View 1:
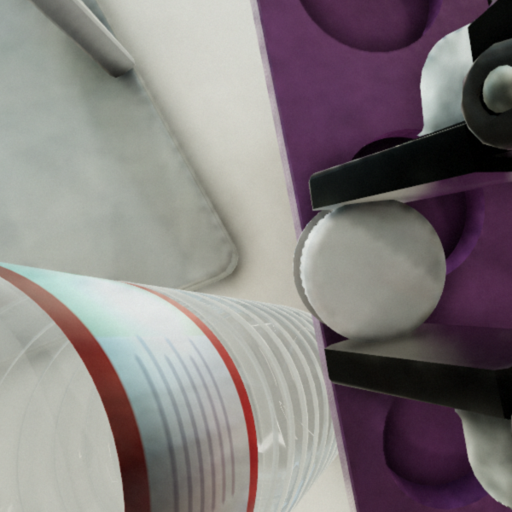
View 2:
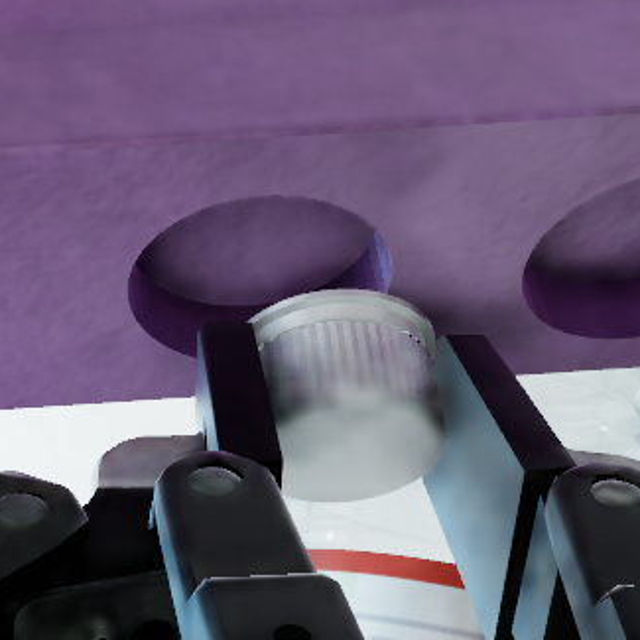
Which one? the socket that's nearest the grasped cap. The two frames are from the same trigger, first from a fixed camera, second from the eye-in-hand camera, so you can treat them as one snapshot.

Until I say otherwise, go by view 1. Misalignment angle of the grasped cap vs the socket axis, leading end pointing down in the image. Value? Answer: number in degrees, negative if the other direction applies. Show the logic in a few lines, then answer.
Leading end at (361, 265)
10 mm back along its center line: (371, 267)
If it were straight, that would be at (371, 269)
The difference has a component of 1.3 px up in the image
At about 5.43 px/mm, that's 1.3 / 5.43 = 0.2 mm
Its tail end leans asin(0.2 / 10) = 1° that way, so its leading end points down in the image
Final answer: 1
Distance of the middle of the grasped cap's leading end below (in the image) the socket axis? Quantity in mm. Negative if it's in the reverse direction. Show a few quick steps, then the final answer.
Leading end at (361, 265), socket at (414, 206)
Gap along the axis ≈ 0.5 mm
Pushed straight in, it lands at (360, 264)
Its miss has a component of 58.3 px down in the image
Scale that way ≈ 4.79 px/mm
Offset = 58.3 / 4.79 = 12.2 mm
Final answer: 12.2
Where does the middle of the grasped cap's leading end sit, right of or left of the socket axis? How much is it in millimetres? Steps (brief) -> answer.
Leading end at (361, 265), socket at (414, 206)
Gap along the axis ≈ 0.5 mm
Pushed straight in, it lands at (360, 264)
Its miss has a component of 53.9 px left
Scale that way ≈ 4.63 px/mm
Offset = 53.9 / 4.63 = 11.6 mm
Final answer: Left, 11.6 mm
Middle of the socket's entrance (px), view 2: (259, 286)
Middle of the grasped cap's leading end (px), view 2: (330, 349)
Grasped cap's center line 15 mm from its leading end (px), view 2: (344, 447)
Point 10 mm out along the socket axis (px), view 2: (268, 351)
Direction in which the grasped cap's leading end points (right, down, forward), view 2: [-0.03, -0.78, 0.62]
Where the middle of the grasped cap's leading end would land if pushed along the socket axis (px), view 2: (329, 346)
